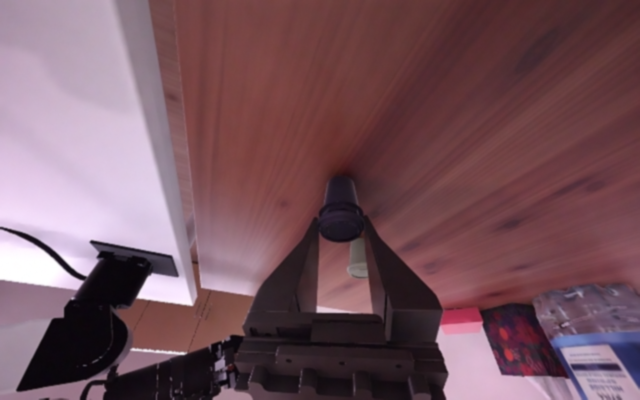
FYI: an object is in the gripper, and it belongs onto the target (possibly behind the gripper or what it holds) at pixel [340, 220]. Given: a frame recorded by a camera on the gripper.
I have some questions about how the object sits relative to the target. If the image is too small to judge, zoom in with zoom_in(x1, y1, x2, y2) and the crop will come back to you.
zoom_in(290, 150, 390, 250)
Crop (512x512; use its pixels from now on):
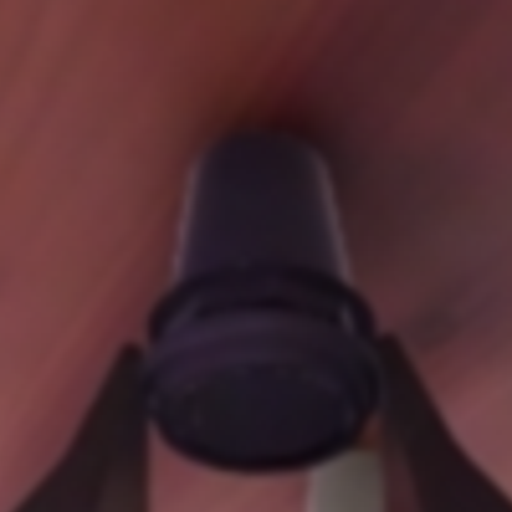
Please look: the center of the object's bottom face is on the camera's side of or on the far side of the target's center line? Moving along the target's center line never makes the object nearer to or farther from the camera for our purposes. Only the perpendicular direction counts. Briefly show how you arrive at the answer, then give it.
Leading end at (258, 381), target at (260, 358)
Gap along the axis ≈ 5.7 mm
Pushed straight on, it lands at (258, 350)
Its miss has a component of 8.4 px towards the camera
Scale that way ≈ 3.74 px/mm
Offset = 8.4 / 3.74 = 2.2 mm
Answer: Camera's side
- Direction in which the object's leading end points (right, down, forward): [0.05, -0.76, 0.65]
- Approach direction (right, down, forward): [0.05, -0.77, 0.64]
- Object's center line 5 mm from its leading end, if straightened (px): (259, 410)
